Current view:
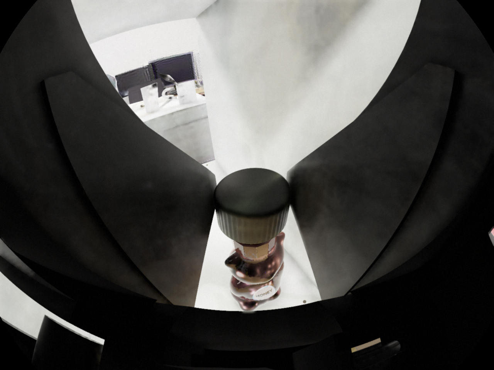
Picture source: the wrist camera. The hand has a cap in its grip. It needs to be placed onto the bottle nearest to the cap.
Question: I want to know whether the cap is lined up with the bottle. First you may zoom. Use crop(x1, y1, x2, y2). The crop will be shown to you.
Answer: crop(180, 140, 350, 310)
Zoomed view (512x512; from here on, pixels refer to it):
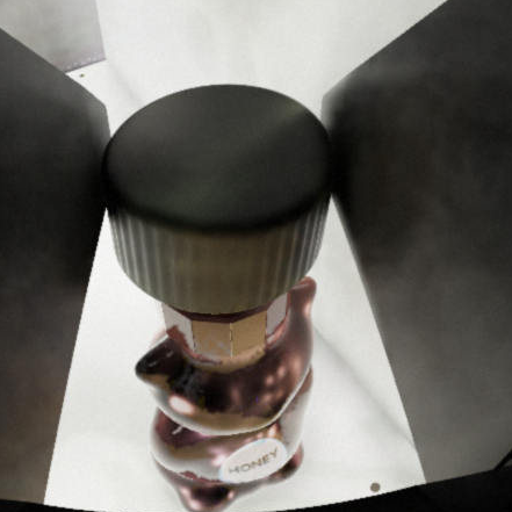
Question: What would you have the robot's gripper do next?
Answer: Shift the cap 0.0151 m farther from the camera. Then slide it straight on.
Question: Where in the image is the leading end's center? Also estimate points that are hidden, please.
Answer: (218, 225)
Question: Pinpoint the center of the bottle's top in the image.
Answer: (219, 264)
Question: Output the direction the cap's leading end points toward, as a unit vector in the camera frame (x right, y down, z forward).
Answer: [0.03, 0.76, 0.65]
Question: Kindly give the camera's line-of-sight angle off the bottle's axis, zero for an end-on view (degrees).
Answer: 38
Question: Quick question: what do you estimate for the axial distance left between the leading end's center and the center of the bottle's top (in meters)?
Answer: 0.0308
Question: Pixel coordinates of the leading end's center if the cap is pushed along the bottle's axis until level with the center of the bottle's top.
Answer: (223, 317)
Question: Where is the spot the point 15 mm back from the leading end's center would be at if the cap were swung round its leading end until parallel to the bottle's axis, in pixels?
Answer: (214, 164)
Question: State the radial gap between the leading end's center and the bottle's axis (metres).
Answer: 0.0151
